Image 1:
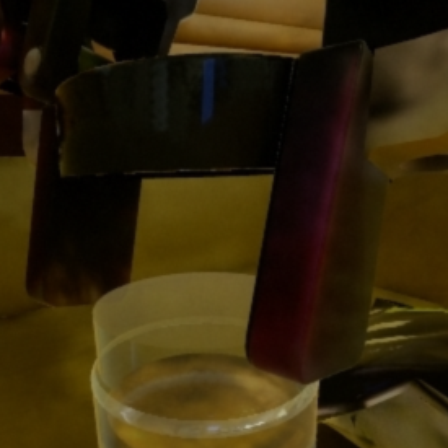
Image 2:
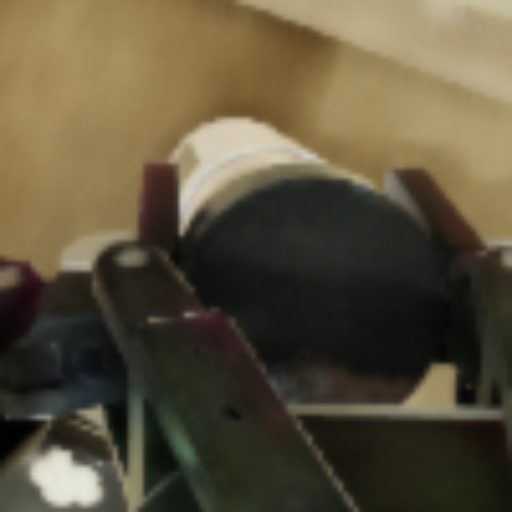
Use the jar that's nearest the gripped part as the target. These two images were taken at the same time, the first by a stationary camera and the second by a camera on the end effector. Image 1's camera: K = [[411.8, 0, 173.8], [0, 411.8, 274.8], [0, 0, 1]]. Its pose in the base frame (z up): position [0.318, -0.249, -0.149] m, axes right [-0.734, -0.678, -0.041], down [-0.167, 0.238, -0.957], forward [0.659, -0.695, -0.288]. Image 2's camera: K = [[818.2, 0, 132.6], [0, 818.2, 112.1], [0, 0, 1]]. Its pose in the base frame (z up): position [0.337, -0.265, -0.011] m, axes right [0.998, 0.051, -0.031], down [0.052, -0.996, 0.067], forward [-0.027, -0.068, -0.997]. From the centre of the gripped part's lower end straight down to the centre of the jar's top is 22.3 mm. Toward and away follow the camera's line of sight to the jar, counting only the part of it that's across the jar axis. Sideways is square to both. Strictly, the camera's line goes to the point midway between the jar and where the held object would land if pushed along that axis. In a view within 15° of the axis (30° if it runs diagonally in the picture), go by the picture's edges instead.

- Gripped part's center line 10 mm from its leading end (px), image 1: (197, 111)
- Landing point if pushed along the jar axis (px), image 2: (277, 255)
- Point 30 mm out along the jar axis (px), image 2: (305, 300)
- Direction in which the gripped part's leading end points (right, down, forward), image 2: [-0.01, -0.14, 0.99]
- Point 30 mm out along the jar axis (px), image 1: (196, 126)
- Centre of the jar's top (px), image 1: (200, 299)
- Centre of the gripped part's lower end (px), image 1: (198, 175)

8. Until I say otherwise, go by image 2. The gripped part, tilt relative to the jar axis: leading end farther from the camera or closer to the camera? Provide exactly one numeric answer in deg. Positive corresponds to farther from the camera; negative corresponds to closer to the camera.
-5

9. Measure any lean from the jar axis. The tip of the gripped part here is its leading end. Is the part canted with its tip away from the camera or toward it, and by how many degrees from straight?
Tip toward the camera, 5°
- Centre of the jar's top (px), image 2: (279, 256)
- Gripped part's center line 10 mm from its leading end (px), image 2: (308, 307)
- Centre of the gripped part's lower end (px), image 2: (296, 285)
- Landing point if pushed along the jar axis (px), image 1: (201, 300)
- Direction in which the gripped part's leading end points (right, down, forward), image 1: [0.03, 0.98, 0.21]
